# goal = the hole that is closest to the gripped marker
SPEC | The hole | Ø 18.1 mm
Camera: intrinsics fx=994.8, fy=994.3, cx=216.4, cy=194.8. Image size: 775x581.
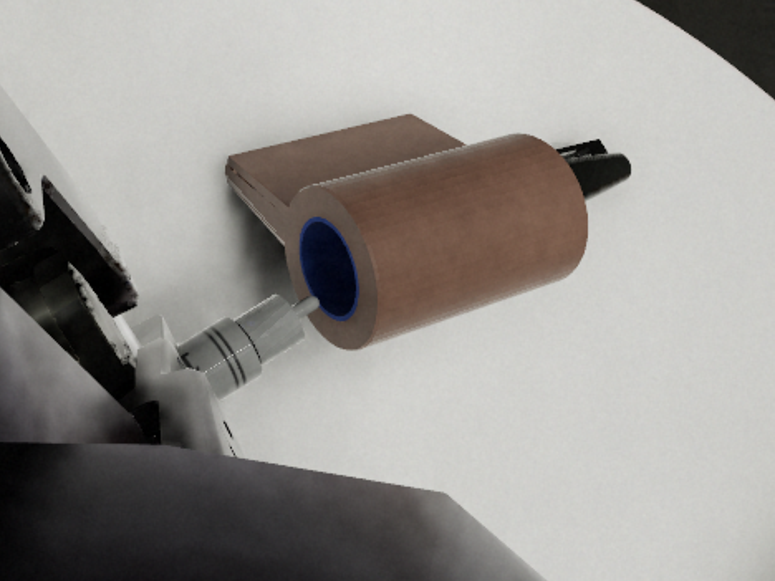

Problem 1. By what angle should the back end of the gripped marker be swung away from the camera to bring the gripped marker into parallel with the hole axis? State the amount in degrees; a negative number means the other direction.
-8
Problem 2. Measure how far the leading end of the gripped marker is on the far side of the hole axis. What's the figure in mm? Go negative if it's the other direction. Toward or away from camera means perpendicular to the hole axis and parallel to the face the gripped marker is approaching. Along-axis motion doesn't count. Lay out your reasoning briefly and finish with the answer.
Leading end at [318, 299], hole at [327, 269]
Gap along the axis ≈ 3.9 mm
Pushed straight in, it lands at [336, 293]
Its miss has a component of 0.6 px towards the camera
Scale that way ≈ 2.65 px/mm
Offset = 0.6 / 2.65 = 0.2 mm
Answer: -0.2
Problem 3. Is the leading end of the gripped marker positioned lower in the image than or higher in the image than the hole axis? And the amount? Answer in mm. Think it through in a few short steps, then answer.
Leading end at [318, 299], hole at [327, 269]
Gap along the axis ≈ 3.9 mm
Pushed straight in, it lands at [336, 293]
Its miss has a component of 25.9 px down in the image
Scale that way ≈ 5.45 px/mm
Offset = 25.9 / 5.45 = 4.8 mm
Answer: lower, 4.8 mm
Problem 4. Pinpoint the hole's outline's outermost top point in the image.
[312, 222]
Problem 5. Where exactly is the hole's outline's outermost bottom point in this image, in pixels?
[342, 316]
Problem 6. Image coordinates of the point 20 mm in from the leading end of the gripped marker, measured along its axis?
[227, 355]
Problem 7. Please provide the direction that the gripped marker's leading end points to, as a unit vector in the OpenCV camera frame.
[0.83, -0.47, 0.30]
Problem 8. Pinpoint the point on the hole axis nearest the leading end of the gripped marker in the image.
[309, 274]
